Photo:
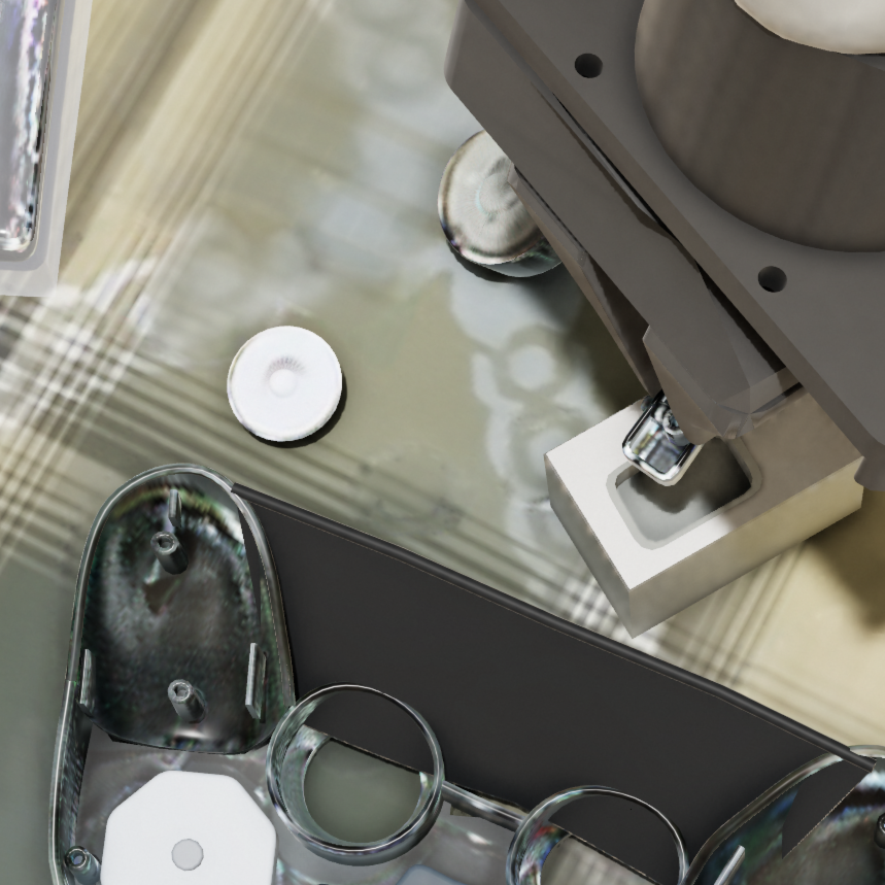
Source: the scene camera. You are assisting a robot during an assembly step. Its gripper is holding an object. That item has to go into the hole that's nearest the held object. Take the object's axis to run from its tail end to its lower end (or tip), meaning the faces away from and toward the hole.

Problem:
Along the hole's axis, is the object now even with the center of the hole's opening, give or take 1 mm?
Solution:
No

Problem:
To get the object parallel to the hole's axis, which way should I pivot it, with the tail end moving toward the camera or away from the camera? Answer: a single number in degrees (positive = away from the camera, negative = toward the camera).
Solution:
4

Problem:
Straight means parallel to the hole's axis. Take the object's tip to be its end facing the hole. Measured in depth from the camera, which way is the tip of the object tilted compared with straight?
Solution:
Away from the camera

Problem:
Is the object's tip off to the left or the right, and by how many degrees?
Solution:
The right, 8°

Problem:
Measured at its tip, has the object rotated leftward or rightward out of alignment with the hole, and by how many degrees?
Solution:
Rightward, 8°

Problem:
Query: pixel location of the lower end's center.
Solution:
(678, 428)

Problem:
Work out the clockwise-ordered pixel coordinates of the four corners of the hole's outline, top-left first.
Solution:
(606, 477), (715, 415), (760, 484), (649, 547)

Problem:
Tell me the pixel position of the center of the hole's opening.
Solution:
(682, 481)

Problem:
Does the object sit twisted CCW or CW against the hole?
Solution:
It sits twisted 23° CCW.

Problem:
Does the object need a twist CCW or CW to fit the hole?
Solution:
It needs a 23° twist CW.

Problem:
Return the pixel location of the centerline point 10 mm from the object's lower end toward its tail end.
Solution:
(669, 413)

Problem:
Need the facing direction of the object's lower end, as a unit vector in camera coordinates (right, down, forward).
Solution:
[0.20, 0.26, 0.94]

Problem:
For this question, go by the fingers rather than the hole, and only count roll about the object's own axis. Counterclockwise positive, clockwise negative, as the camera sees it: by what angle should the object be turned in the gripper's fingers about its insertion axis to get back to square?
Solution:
-16°

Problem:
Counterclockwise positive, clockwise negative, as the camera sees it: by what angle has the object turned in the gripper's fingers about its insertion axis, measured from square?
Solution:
16°

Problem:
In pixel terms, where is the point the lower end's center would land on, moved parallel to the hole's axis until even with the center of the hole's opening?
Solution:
(679, 471)

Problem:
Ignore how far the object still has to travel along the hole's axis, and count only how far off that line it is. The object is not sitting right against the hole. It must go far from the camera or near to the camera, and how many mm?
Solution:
Near to the camera, by 1.8 mm.

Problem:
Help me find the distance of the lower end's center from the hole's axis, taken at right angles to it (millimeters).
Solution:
1.8 mm
